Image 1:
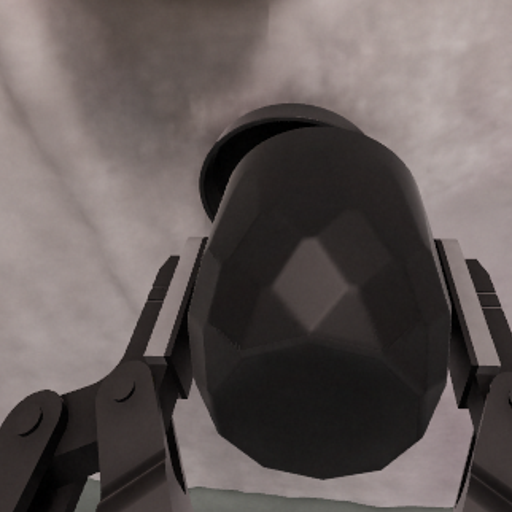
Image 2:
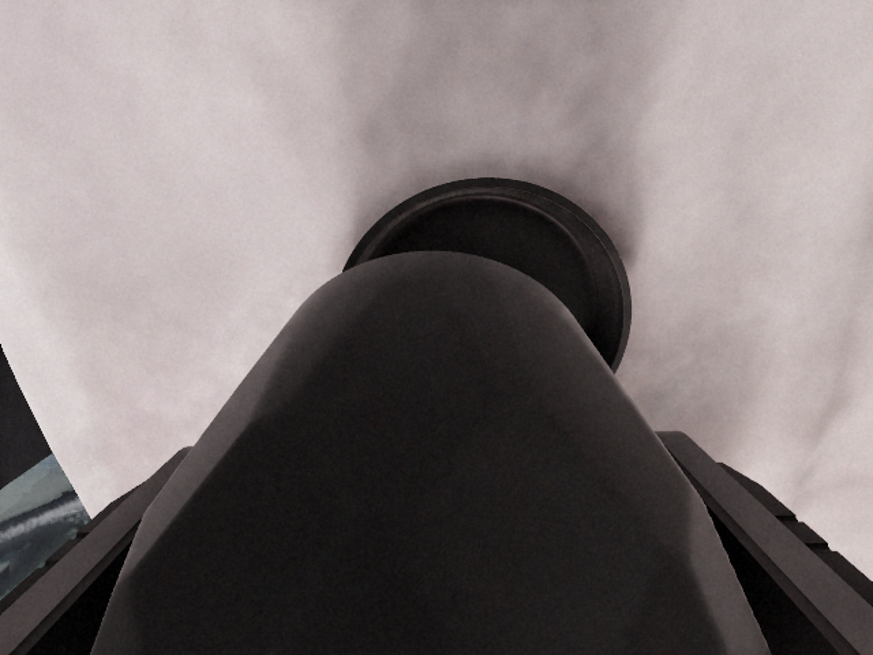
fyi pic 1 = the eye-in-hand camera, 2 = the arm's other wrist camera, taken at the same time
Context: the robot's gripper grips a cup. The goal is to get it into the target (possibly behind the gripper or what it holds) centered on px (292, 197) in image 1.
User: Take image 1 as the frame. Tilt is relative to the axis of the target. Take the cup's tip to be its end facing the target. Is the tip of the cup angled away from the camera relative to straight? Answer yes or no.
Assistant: yes
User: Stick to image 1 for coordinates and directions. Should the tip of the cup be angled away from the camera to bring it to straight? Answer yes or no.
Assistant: no
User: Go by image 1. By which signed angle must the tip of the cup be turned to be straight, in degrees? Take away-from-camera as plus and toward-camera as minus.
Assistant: -5.6°
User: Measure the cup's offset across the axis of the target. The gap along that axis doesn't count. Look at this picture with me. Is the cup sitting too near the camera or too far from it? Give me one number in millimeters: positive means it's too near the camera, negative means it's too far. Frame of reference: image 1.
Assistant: +10.0 mm
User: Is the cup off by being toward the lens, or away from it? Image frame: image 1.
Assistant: Toward the lens, 10.0 mm.
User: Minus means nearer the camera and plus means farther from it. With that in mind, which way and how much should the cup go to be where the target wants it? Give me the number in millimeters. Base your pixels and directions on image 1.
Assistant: +10.0 mm
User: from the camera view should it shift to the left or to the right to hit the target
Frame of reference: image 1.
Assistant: to the left
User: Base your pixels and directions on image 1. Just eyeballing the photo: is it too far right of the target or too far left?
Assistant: It's too far right.
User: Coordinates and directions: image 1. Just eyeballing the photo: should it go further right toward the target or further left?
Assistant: It should go further left.
